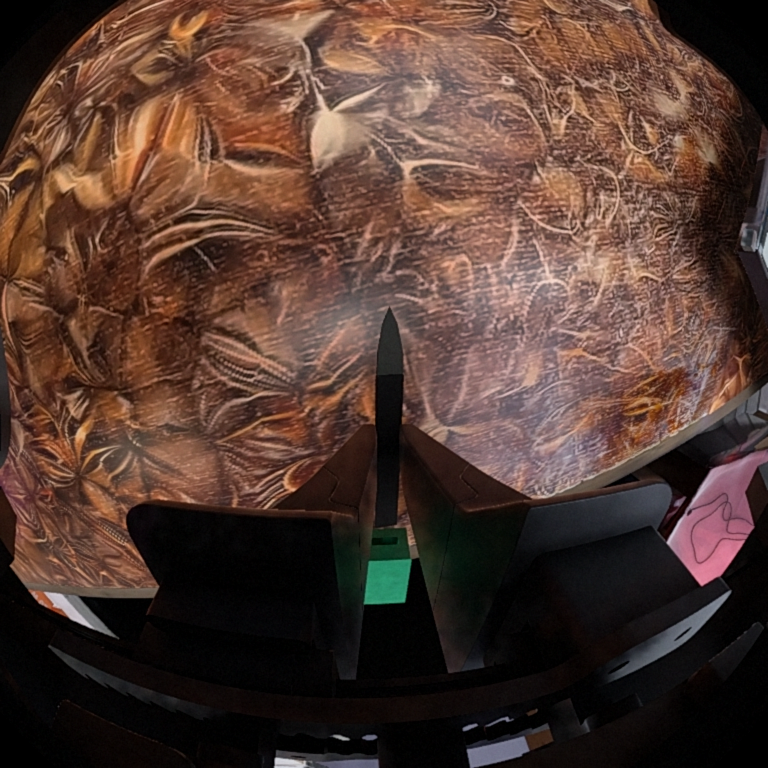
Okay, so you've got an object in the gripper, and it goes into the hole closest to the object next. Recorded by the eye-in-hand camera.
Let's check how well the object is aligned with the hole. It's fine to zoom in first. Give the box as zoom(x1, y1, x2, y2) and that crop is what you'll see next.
zoom(310, 450, 430, 570)
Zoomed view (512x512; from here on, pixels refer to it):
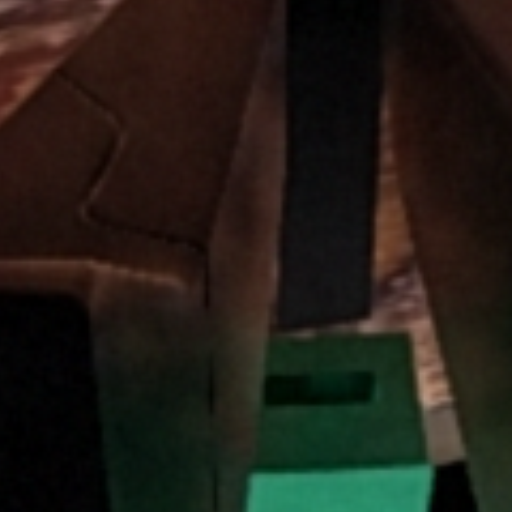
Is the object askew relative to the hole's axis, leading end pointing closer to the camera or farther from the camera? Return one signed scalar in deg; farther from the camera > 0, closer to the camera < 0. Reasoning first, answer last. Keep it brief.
Leading end at (324, 323)
30 mm back along its center line: (332, 45)
If it were straight, that would be at (333, 80)
The difference has a component of 38.3 px farther from the camera
At about 8.87 px/mm, that's 38.3 / 8.87 = 4.3 mm
Its back end leans asin(4.3 / 30) = 8° that way, so its leading end points closer to the camera
Final answer: -8
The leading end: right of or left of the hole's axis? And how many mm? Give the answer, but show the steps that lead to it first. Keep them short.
Leading end at (324, 323), hole at (319, 389)
Gap along the axis ≈ 6.7 mm
Pushed straight in, it lands at (322, 366)
Its miss has a component of 1.8 px right
Scale that way ≈ 11.07 px/mm
Offset = 1.8 / 11.07 = 0.2 mm
Final answer: 0.2 mm right
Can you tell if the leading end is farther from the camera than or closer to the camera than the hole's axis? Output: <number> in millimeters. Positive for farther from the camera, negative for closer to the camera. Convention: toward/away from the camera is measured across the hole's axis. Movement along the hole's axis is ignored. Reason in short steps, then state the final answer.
Leading end at (324, 323), hole at (319, 389)
Gap along the axis ≈ 6.7 mm
Pushed straight in, it lands at (322, 366)
Its miss has a component of 22.7 px farther from the camera
Scale that way ≈ 8.75 px/mm
Offset = 22.7 / 8.75 = 2.6 mm
Final answer: 2.6
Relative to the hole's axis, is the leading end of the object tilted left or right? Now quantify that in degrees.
0°
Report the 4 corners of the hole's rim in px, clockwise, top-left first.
(260, 375), (376, 370), (379, 402), (262, 407)
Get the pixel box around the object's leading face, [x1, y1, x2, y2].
[276, 312, 370, 334]
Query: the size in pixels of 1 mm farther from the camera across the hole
8.8
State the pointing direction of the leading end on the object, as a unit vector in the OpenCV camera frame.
[-0.02, 0.93, 0.36]
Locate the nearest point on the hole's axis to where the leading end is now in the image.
(321, 346)
